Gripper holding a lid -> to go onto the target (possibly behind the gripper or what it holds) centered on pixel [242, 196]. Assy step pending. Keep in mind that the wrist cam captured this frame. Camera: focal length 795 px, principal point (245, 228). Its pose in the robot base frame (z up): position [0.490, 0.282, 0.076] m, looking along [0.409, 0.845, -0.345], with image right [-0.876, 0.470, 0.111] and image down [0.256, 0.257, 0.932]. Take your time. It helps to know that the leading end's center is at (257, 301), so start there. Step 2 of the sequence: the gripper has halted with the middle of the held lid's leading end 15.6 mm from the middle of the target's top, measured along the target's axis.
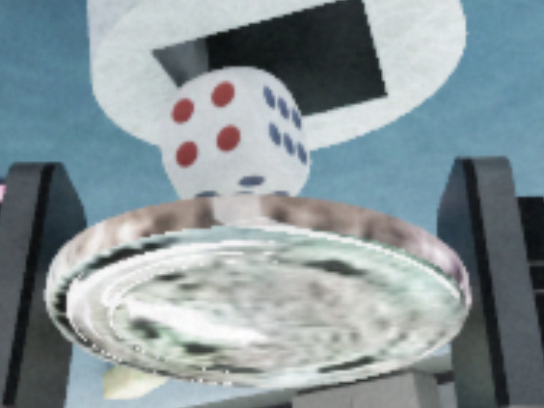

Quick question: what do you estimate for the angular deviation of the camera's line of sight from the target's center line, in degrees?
67°

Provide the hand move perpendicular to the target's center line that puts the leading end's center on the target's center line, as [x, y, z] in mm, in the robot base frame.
[-0.8, -2.5, 0.0]

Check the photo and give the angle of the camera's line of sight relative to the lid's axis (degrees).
66°

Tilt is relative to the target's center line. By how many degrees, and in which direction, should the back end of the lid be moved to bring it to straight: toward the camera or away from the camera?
9°, away from the camera

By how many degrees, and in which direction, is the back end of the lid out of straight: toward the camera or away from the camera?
9°, toward the camera

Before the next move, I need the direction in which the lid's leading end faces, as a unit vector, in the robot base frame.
[-0.04, 0.19, -0.98]

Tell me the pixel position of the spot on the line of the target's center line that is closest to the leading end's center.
(254, 296)

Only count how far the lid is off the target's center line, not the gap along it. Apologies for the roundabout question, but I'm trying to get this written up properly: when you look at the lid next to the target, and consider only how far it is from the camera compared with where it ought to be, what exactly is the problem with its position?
It's too far from the camera

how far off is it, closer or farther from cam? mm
farther, 2.6 mm

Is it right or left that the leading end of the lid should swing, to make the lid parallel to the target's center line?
left

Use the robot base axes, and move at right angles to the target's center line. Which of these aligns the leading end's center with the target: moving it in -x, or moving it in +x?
-x

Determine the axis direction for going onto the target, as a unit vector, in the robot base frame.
[0.00, 0.00, -1.00]

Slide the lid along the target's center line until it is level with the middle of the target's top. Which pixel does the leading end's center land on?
(245, 202)

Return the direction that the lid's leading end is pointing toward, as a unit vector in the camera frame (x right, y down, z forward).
[0.02, -0.88, 0.48]
